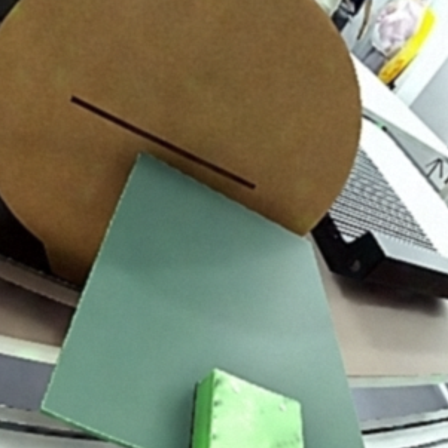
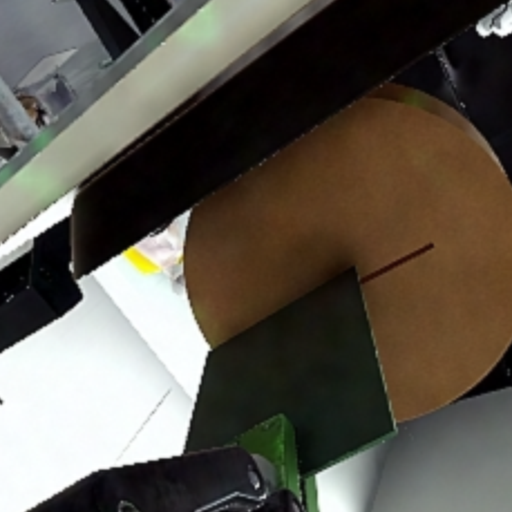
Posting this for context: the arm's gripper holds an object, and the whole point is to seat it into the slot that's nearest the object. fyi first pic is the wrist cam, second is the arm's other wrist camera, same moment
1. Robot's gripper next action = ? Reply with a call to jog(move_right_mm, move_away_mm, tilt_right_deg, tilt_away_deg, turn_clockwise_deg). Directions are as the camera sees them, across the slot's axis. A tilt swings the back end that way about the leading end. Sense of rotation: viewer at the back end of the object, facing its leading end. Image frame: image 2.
jog(26.7, -19.1, -9, 3, 0)
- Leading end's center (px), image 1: [229, 200]
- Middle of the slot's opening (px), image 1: [167, 145]
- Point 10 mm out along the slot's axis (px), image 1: [166, 159]
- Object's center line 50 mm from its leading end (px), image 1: [230, 276]
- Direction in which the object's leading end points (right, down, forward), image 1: [-0.01, -0.36, 0.93]
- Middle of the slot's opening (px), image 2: [349, 287]
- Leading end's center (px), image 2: [278, 311]
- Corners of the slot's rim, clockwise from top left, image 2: [273, 323], [432, 242], [435, 247], [276, 328]
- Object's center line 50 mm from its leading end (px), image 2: [276, 367]
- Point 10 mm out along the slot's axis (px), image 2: [347, 297]
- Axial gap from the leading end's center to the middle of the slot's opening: 6 mm
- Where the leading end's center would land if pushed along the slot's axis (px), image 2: [281, 305]
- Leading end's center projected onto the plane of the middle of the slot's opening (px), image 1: [227, 191]
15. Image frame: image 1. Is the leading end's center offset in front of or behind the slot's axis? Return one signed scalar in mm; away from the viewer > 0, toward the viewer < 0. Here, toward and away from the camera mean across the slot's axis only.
24
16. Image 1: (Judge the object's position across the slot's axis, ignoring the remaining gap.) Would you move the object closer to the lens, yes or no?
Yes
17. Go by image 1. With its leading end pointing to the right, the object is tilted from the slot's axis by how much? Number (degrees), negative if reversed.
4
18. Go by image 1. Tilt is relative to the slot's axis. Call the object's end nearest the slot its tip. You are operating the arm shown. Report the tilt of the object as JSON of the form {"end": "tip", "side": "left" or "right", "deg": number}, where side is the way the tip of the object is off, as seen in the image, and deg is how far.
{"end": "tip", "side": "right", "deg": 4}
